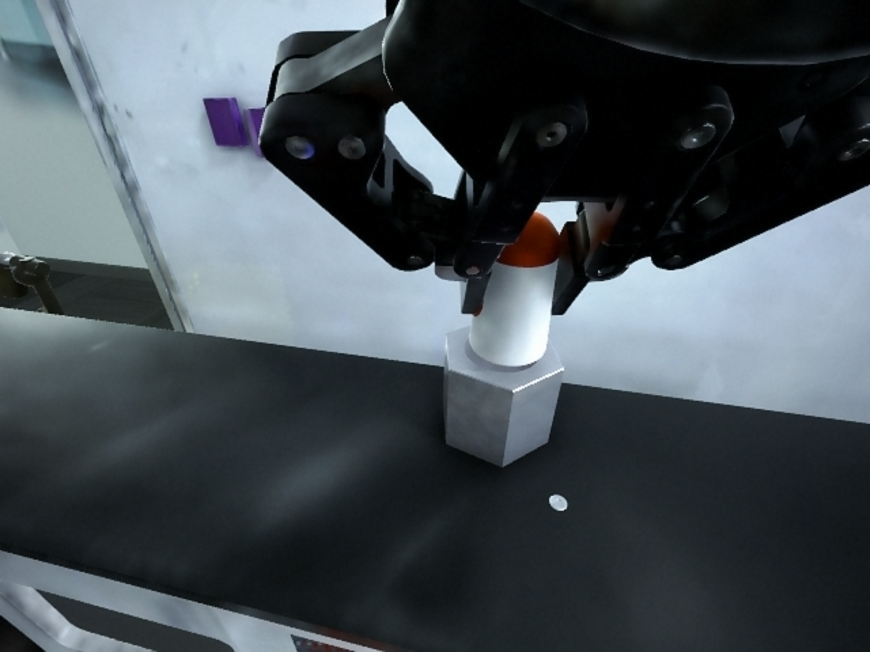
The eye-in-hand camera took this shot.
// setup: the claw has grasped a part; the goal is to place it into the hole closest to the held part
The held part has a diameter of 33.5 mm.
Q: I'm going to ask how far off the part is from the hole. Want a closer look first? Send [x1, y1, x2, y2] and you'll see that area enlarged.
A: [360, 200, 610, 450]
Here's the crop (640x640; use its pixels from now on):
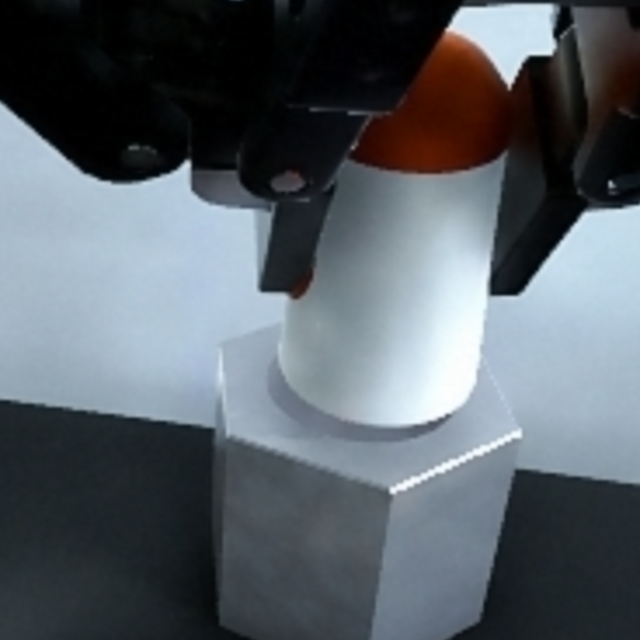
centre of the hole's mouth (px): (360, 383)
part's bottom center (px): (375, 365)
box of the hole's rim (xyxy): [266, 333, 457, 442]
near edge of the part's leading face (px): (367, 428)
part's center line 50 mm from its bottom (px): (414, 93)
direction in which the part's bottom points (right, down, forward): [-0.01, 0.81, 0.59]
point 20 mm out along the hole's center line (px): (372, 288)
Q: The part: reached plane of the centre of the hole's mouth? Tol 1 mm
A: no
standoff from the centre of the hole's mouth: 8.3 mm
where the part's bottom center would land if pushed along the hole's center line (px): (370, 404)
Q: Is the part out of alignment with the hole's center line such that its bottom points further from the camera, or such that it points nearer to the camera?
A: further
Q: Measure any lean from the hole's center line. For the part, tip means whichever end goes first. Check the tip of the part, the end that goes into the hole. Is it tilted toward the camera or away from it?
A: Away from it
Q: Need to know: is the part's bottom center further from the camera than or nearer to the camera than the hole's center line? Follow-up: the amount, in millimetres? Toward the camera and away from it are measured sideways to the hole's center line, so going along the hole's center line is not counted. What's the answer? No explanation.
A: nearer, 5.9 mm
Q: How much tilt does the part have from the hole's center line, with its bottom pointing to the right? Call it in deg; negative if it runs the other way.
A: -0.6
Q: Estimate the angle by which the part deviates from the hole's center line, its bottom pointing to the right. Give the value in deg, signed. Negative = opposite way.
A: -0.6
